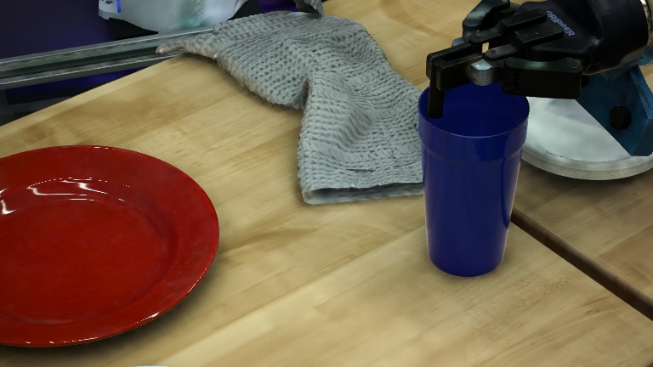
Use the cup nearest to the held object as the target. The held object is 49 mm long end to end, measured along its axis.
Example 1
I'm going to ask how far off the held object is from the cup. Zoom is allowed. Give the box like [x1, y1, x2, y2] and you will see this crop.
[240, 0, 560, 320]
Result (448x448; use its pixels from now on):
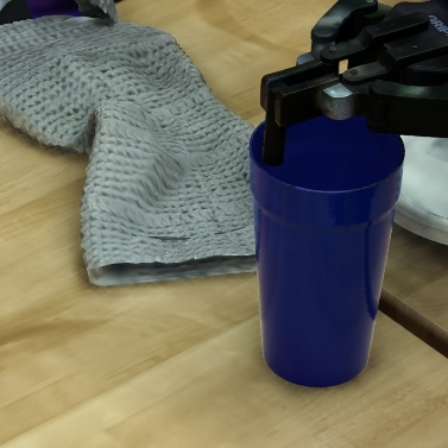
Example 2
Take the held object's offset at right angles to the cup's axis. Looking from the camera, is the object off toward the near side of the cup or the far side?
Near side
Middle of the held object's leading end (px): (273, 160)
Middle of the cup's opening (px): (327, 147)
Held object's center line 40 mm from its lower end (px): (277, 100)
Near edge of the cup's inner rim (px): (325, 190)
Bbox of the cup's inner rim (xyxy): [252, 105, 402, 190]
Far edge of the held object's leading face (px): (273, 153)
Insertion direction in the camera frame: [0.01, 0.80, 0.60]
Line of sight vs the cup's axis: 56°
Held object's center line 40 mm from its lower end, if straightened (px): (275, 99)
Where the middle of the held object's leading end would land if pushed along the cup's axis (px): (273, 161)
